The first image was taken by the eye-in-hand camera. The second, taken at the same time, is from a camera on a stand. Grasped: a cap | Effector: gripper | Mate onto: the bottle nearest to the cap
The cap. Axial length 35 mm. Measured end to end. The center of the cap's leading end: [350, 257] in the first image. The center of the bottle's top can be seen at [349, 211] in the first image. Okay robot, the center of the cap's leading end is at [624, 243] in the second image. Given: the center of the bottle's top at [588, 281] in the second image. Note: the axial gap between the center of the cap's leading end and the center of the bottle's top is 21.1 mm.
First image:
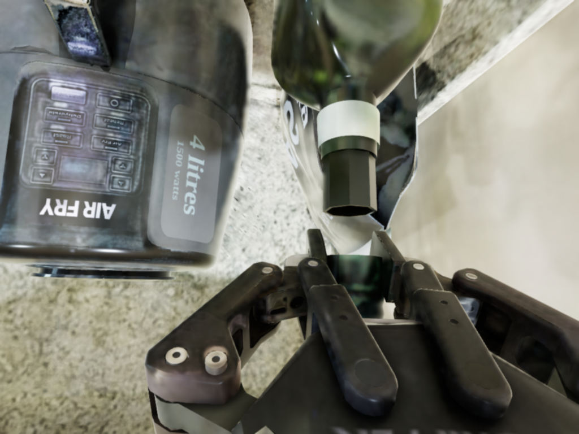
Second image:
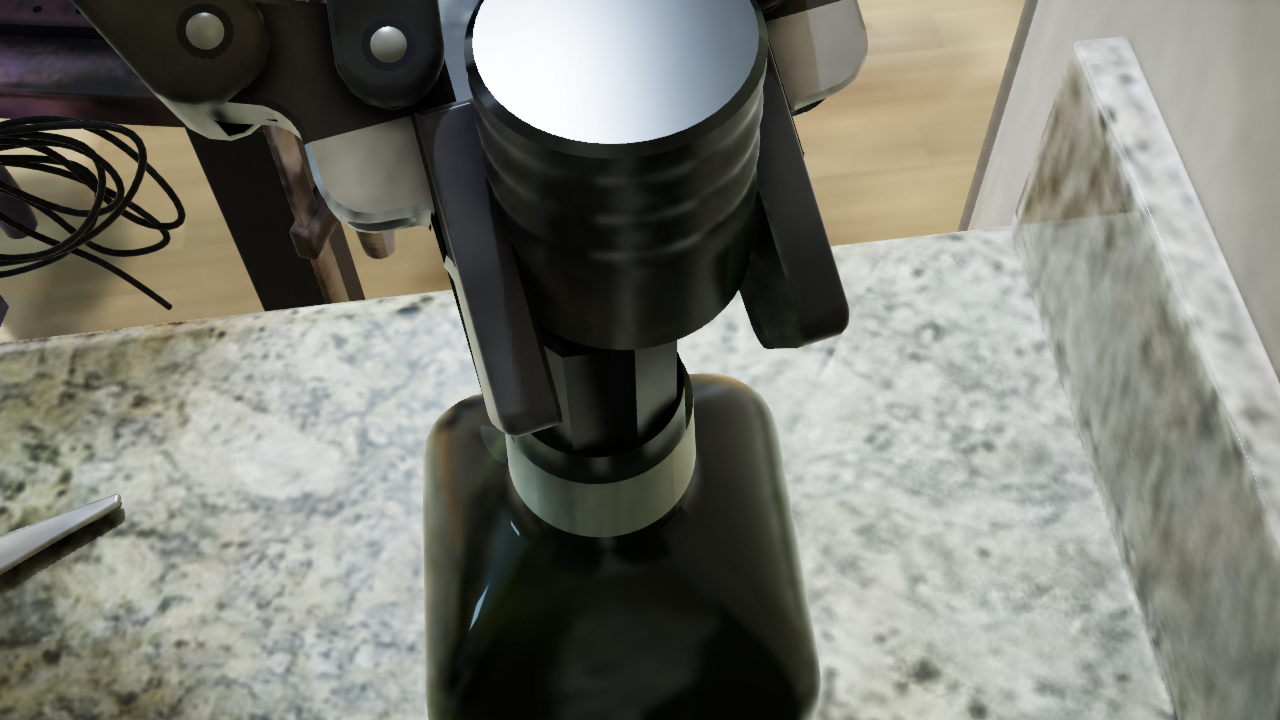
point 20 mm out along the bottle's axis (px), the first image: [350, 252]
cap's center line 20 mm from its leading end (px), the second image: [619, 135]
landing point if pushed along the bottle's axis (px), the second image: [628, 337]

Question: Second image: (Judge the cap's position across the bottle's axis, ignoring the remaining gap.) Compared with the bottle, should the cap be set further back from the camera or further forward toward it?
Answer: Further back

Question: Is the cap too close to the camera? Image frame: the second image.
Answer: Yes.

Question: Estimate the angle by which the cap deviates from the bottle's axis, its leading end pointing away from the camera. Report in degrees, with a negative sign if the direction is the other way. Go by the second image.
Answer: 0

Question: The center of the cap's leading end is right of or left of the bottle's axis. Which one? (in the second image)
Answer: right

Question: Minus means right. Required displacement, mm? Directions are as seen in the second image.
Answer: 5.1 mm
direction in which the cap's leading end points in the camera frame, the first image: [0.03, -0.98, 0.21]
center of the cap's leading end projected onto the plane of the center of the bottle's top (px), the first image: [349, 216]
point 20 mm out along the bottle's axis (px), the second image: [580, 191]
